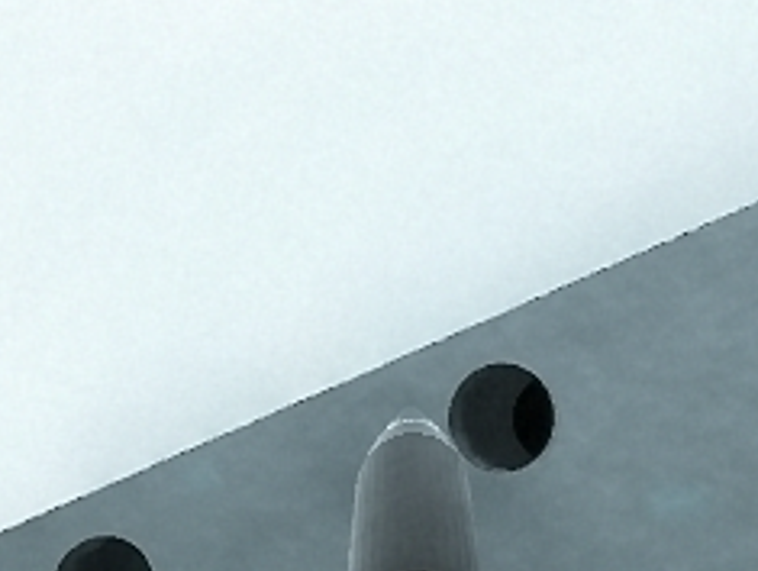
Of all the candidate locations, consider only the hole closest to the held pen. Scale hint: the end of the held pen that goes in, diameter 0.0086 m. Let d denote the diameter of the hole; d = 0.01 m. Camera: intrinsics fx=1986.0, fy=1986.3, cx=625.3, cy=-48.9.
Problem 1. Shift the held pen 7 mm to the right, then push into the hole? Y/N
No. Tilt the held pen's rear end 12 degrees to the left and 11 degrees toward the top of the picture, pivoting on its leading end. Then make that move, and slide it straight in.
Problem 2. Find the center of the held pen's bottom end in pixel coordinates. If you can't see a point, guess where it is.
[410, 418]
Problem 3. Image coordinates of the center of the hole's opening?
[501, 417]
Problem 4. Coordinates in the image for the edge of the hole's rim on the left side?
[448, 417]
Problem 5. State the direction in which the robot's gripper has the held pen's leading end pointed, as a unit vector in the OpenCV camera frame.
[-0.11, 0.04, 0.99]
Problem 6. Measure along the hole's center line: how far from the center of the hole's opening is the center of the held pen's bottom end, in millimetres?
Unclear from nearly end-on: roughly 0 to 20 mm. A side view would help.
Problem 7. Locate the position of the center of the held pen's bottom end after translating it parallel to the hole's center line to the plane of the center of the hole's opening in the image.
[424, 418]
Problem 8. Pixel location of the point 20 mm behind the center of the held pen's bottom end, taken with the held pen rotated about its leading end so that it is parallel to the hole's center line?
[359, 418]
